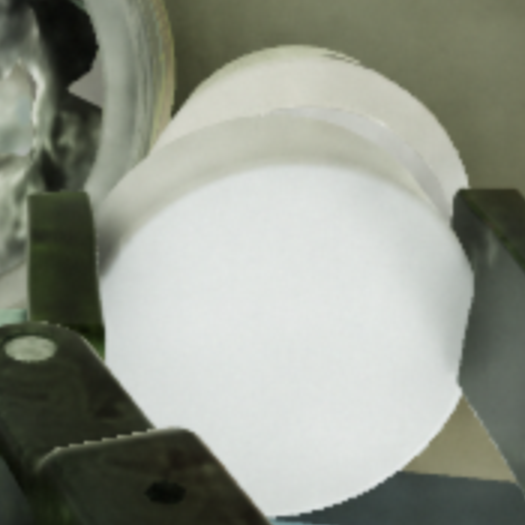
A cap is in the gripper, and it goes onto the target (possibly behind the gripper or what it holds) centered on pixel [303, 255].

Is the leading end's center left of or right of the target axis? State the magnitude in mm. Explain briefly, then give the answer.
Leading end at [257, 294], target at [303, 255]
Gap along the axis ≈ 19.6 mm
Pushed straight on, it lands at [257, 266]
Its miss has a component of 46.0 px left
Scale that way ≈ 7.31 px/mm
Offset = 46.0 / 7.31 = 6.3 mm
Answer: 6.3 mm left
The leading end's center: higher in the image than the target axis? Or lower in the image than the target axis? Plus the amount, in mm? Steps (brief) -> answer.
Leading end at [257, 294], target at [303, 255]
Gap along the axis ≈ 19.6 mm
Pushed straight on, it lands at [257, 266]
Its miss has a component of 12.6 px down in the image
Scale that way ≈ 7.14 px/mm
Offset = 12.6 / 7.14 = 1.8 mm
Answer: 1.8 mm lower
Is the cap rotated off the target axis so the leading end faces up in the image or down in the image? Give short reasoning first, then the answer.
Leading end at [257, 294]
10 mm back along its center line: [271, 330]
If it were straight, that would be at [257, 310]
The difference has a component of 19.5 px down in the image
At about 8.25 px/mm, that's 19.5 / 8.25 = 2.4 mm
Its rear end leans asin(2.4 / 10) = 14° that way, so its leading end points up in the image
Answer: up
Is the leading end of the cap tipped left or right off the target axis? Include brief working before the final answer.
Leading end at [257, 294]
10 mm back along its center line: [271, 330]
If it were straight, that would be at [257, 310]
The difference has a component of 14.6 px right
At about 8.52 px/mm, that's 14.6 / 8.52 = 1.7 mm
Its rear end leans asin(1.7 / 10) = 10° that way, so its leading end points left
Answer: left
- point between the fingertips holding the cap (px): [262, 257]
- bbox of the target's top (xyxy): [156, 107, 456, 397]
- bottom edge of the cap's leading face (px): [244, 455]
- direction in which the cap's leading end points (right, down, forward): [-0.05, -0.45, 0.89]
